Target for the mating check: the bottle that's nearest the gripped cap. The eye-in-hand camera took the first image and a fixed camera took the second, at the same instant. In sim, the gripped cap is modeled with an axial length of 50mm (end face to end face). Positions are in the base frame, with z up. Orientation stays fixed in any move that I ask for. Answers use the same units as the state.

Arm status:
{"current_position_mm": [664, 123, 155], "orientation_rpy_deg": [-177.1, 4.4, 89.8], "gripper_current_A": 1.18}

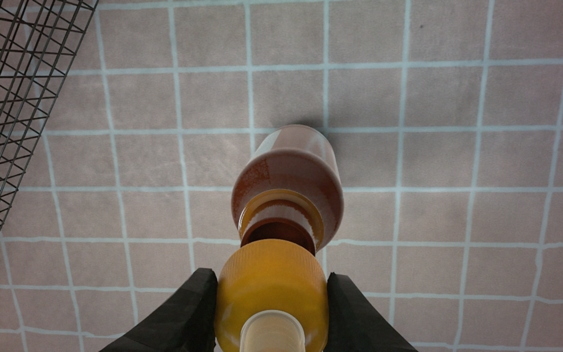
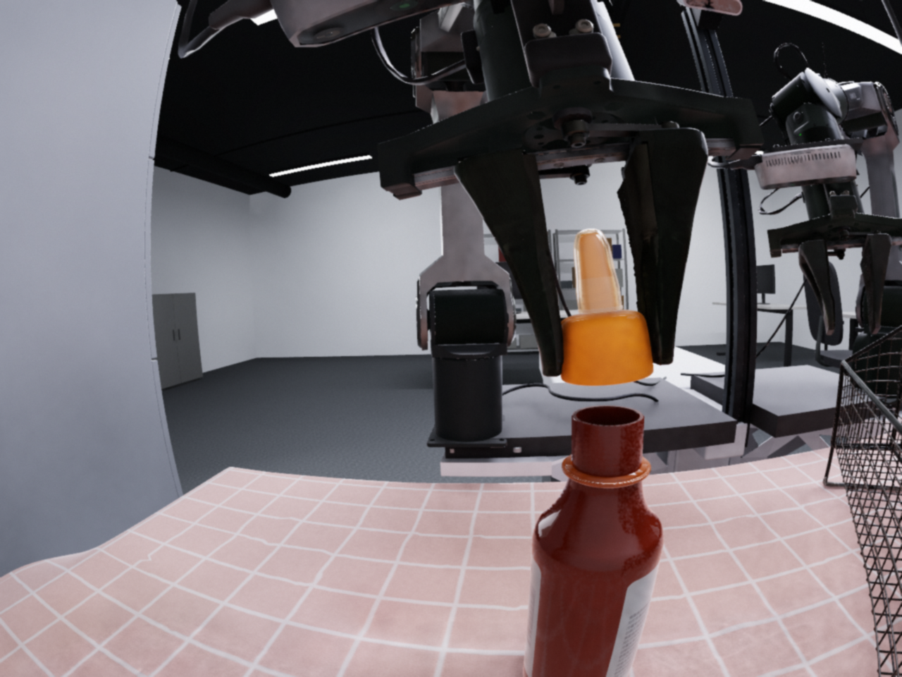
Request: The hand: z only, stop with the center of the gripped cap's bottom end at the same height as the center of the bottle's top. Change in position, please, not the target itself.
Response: [0, 0, -13]
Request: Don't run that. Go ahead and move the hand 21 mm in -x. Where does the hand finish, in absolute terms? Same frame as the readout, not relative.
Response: [643, 123, 155]
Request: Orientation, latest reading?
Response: [-177.1, 4.4, 89.8]
